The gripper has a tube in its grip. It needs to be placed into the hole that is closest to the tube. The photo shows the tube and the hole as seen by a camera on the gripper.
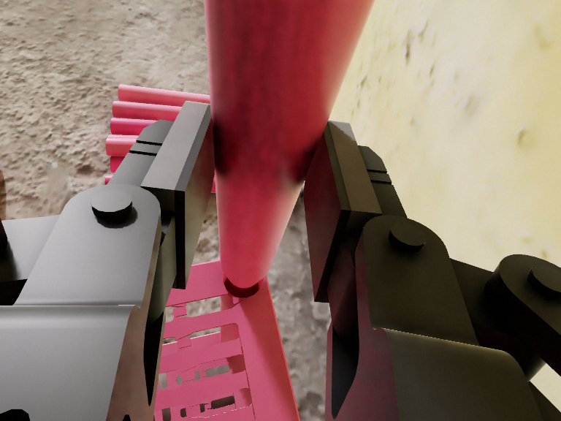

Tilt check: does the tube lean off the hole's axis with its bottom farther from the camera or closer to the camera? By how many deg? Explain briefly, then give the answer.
Bottom at (244, 271)
50 mm back along its center line: (248, 242)
If it were straight, that would be at (250, 237)
The difference has a component of 5.9 px closer to the camera
At about 2.2 px/mm, that's 5.9 / 2.2 = 2.7 mm
Its rear end leans asin(2.7 / 50) = 3° that way, so its bottom points farther from the camera
Answer: farther, 3°
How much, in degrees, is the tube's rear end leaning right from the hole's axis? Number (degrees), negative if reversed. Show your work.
Bottom at (244, 271)
50 mm back along its center line: (248, 242)
If it were straight, that would be at (250, 237)
The difference has a component of 0.7 px left
At about 2.36 px/mm, that's 0.7 / 2.36 = 0.3 mm
Its rear end leans asin(0.3 / 50) = 0° that way
Answer: 0
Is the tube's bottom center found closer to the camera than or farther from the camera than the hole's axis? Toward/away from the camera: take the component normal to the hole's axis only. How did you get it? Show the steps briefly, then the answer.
Bottom at (244, 271), hole at (243, 278)
Gap along the axis ≈ 3.7 mm
Pushed straight in, it lands at (243, 273)
Its miss has a component of 4.9 px farther from the camera
Scale that way ≈ 1.79 px/mm
Offset = 4.9 / 1.79 = 2.7 mm
Answer: farther
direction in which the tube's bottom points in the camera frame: [-0.12, 0.39, 0.91]
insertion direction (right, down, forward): [-0.14, 0.43, 0.89]
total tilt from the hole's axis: 3°
